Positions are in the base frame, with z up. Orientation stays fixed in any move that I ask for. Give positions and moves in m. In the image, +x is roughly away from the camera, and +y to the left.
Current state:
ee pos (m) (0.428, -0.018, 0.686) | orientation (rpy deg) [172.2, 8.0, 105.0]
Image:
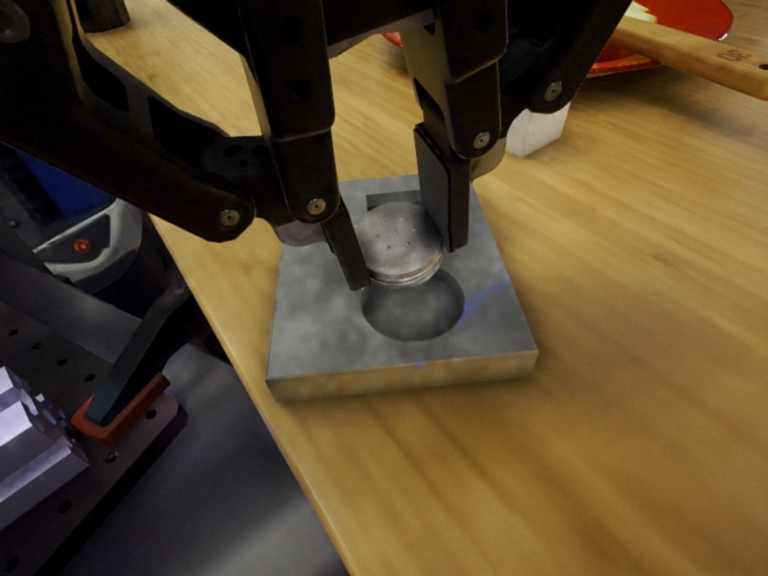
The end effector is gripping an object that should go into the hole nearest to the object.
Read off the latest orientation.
[172.2, 8.0, 105.0]
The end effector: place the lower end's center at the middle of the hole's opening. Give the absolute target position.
(0.417, -0.021, 0.674)
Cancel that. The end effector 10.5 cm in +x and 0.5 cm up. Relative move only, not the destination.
(0.105, 0.000, 0.005)
